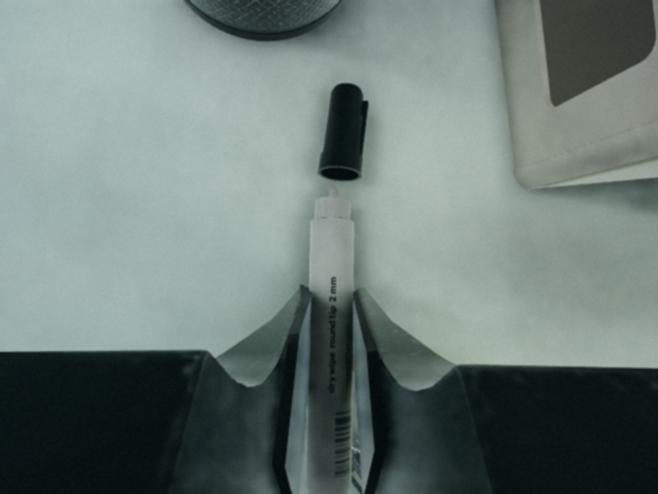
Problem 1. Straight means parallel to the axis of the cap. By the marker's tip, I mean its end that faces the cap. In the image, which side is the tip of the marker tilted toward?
Left
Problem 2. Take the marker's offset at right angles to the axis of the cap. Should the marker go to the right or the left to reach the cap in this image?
The right
